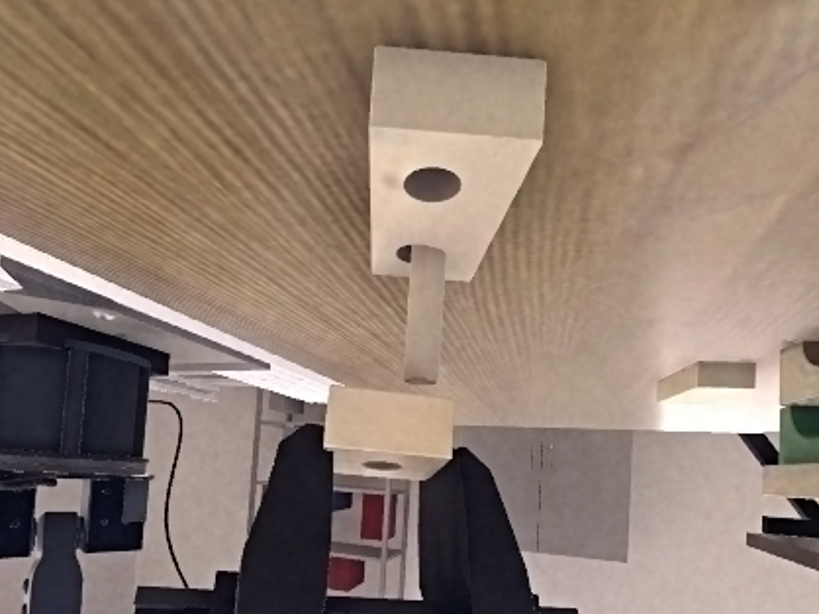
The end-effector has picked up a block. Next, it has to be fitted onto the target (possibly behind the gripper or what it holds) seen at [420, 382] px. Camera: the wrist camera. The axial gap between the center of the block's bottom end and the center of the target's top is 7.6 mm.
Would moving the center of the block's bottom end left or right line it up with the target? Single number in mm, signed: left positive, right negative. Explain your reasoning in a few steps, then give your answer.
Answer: Leading end at (385, 410), target at (420, 382)
Gap along the axis ≈ 7.6 mm
Pushed straight on, it lands at (386, 381)
Its miss has a component of 34.1 px left
Scale that way ≈ 3.83 px/mm
Offset = 34.1 / 3.83 = 8.9 mm
So: -8.9
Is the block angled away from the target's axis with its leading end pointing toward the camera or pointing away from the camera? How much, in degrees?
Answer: away, 12 degrees
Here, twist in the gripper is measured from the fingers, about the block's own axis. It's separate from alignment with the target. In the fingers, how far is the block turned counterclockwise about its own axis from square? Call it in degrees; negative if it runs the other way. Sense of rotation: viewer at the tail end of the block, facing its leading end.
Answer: 10
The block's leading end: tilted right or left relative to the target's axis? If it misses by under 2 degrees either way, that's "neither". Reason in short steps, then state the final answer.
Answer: Leading end at (385, 410)
10 mm back along its center line: (382, 447)
If it were straight, that would be at (382, 448)
The difference has a component of 0.1 px right
At about 3.85 px/mm, that's 0.1 / 3.85 = 0.0 mm
Its tail end leans asin(0.0 / 10) = 0° that way
So: neither
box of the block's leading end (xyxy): [326, 382, 456, 431]
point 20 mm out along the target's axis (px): (416, 459)
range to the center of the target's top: 12.3 cm
